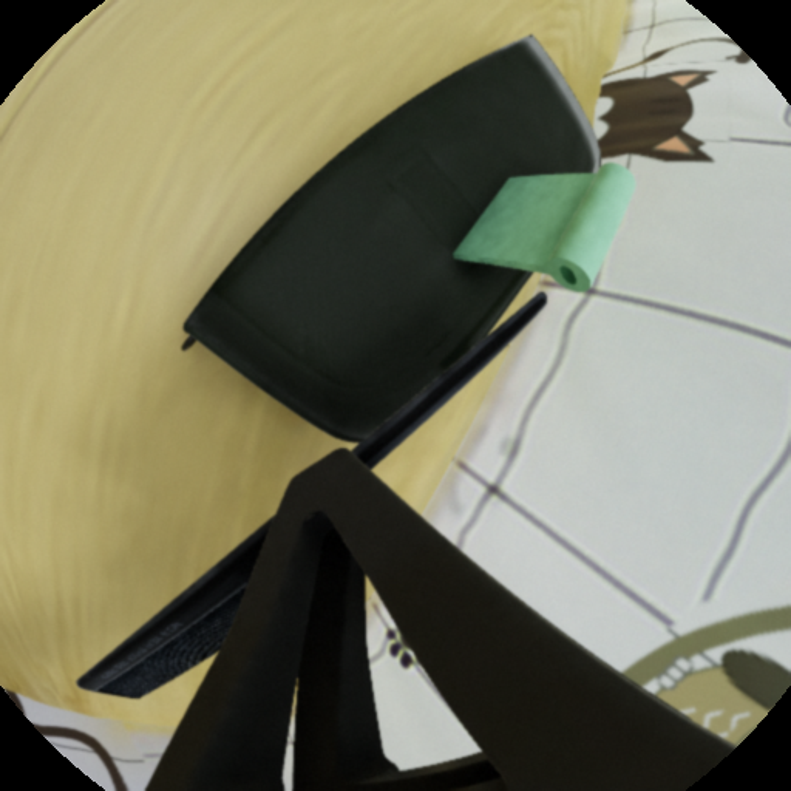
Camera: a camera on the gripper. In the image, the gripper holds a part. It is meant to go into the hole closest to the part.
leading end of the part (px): [545, 296]
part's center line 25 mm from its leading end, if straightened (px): [496, 376]
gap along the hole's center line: 9.1 mm
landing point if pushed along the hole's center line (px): [559, 271]
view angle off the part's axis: 50.7 deg
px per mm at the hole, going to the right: 3.8

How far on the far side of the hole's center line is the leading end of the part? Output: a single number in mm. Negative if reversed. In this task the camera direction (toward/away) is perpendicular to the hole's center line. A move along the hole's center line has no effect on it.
0.4

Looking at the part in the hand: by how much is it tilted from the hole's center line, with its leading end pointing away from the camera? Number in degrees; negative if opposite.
13.1

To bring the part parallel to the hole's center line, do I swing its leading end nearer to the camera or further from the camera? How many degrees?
nearer, 13.1 deg
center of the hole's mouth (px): [568, 275]
